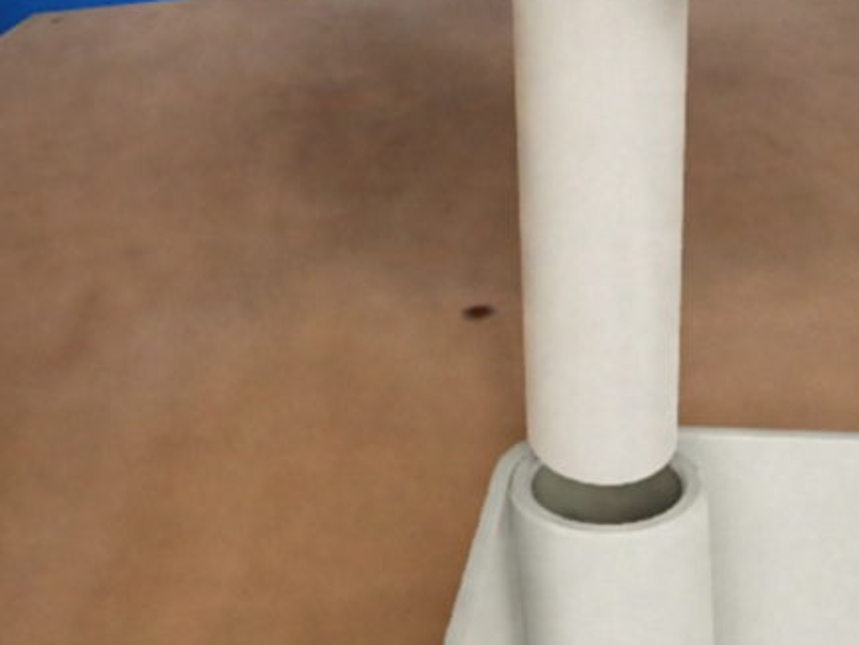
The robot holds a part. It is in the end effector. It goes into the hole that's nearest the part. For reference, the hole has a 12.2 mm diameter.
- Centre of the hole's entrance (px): [605, 480]
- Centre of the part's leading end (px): [601, 436]
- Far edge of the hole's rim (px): [602, 442]
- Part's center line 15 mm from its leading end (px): [600, 284]
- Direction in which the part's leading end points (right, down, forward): [0.08, 0.91, 0.40]
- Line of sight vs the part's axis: 50 deg
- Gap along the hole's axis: 3.8 mm
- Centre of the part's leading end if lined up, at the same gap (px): [602, 439]
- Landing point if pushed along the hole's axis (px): [603, 477]
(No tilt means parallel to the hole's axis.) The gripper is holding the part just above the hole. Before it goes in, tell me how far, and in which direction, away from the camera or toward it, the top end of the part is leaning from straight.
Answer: 11 degrees, toward the camera
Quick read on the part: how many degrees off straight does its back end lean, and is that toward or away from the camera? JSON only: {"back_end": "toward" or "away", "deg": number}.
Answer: {"back_end": "toward", "deg": 11}
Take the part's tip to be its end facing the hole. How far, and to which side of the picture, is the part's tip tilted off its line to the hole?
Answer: 3° to the left
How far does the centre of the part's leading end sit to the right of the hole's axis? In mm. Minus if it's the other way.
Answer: -0.1
